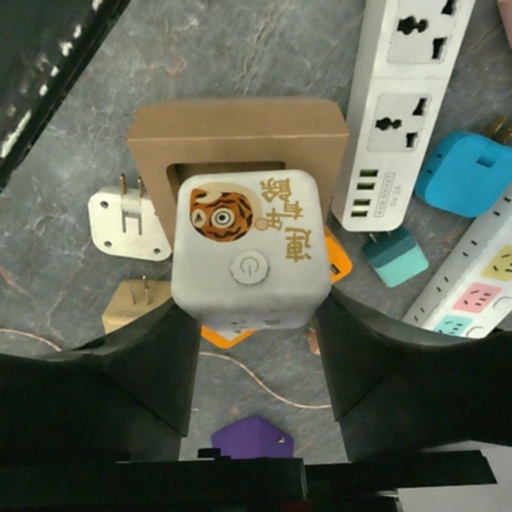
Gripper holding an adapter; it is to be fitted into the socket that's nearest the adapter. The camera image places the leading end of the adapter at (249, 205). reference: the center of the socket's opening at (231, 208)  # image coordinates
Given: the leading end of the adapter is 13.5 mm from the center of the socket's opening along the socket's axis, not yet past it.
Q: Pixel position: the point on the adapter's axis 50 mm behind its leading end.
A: (253, 303)
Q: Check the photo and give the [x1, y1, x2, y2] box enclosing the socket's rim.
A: [162, 160, 290, 244]
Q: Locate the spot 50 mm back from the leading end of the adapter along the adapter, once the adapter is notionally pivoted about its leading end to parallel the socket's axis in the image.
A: (252, 293)
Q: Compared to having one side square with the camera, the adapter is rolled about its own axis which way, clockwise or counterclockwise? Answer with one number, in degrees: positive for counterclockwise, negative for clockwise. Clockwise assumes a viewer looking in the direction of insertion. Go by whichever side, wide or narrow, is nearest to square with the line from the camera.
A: +2
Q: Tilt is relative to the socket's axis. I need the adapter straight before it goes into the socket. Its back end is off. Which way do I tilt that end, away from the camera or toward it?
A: Toward the camera.
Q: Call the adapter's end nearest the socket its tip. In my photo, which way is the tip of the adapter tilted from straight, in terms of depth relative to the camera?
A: Toward the camera
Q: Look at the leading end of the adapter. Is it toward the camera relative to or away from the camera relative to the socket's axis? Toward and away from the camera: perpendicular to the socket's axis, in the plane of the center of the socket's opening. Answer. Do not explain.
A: Toward
